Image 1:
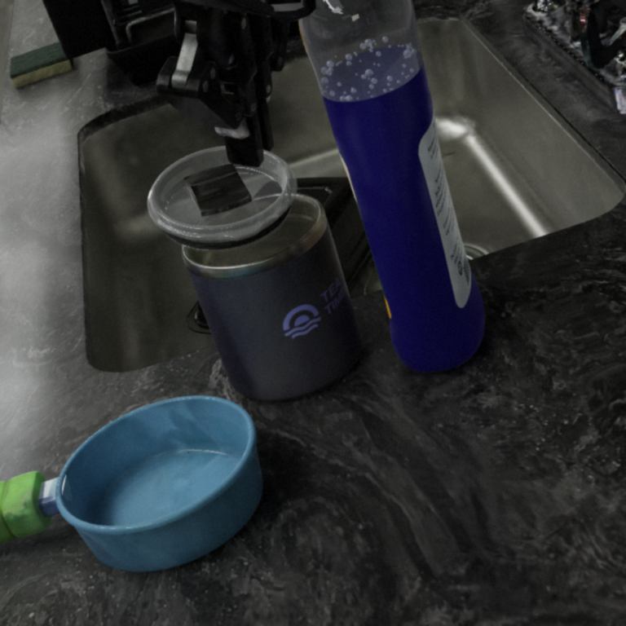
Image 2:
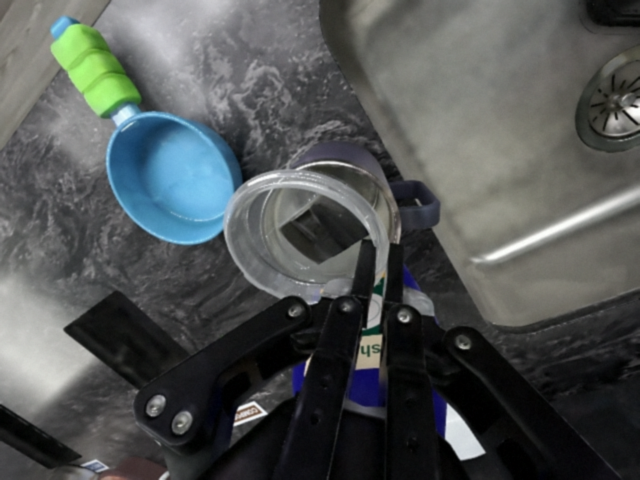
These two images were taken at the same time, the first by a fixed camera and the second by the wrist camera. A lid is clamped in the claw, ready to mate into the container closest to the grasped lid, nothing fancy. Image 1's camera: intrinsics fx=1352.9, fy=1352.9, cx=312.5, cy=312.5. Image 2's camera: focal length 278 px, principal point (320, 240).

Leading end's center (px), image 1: (225, 211)
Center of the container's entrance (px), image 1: (251, 228)
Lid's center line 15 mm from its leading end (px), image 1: (221, 191)
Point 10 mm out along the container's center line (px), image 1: (246, 214)
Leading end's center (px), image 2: (309, 233)
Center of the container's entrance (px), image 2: (328, 232)
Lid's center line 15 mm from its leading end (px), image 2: (302, 250)
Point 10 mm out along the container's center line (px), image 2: (326, 239)
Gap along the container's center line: 17.5 mm
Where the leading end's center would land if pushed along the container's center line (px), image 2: (313, 221)
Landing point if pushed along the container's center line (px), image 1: (234, 236)

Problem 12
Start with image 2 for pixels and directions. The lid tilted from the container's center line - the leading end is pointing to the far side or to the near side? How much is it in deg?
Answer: Near side, 13.3 degrees

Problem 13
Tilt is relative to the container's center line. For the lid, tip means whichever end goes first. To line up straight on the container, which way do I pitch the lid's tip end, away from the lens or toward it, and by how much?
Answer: Away from the lens, 13.3°

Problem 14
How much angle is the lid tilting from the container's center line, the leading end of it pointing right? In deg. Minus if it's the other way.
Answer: 2.5

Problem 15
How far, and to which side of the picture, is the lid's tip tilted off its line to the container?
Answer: 2.5° to the right

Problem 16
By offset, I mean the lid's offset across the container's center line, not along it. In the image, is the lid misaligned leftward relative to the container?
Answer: Yes

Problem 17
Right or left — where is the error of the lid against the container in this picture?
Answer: Left

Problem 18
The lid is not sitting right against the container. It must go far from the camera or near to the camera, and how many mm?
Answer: Far from the camera, by 4.8 mm.

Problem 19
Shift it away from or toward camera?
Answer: Away
